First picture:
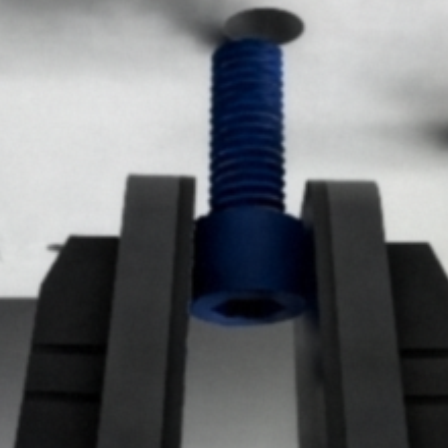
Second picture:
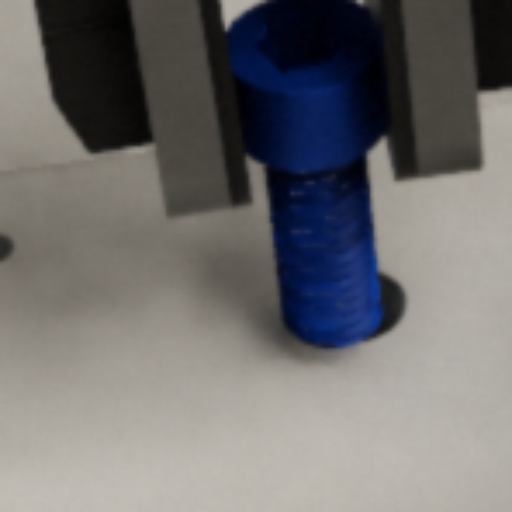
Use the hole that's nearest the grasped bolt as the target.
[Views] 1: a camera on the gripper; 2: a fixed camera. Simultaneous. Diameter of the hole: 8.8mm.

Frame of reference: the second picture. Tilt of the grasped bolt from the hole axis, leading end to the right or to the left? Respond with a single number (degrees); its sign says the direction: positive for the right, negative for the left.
0

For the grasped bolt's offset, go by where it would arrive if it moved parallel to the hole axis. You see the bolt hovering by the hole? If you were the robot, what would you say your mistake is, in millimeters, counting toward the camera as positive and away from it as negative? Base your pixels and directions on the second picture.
+3 mm

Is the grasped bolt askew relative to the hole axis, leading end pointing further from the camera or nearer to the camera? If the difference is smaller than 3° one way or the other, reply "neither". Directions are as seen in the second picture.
neither
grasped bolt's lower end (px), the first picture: (247, 54)
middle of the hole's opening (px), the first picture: (263, 28)
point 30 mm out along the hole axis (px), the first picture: (267, 303)
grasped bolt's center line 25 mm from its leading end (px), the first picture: (247, 276)
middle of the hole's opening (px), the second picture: (350, 304)
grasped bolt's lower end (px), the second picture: (332, 317)
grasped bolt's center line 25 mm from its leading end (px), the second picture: (305, 73)
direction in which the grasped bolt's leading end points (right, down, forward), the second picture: [0.11, 0.71, 0.70]
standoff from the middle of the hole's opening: 2 mm
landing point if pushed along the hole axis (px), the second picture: (334, 332)
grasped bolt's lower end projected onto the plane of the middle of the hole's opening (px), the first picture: (247, 41)
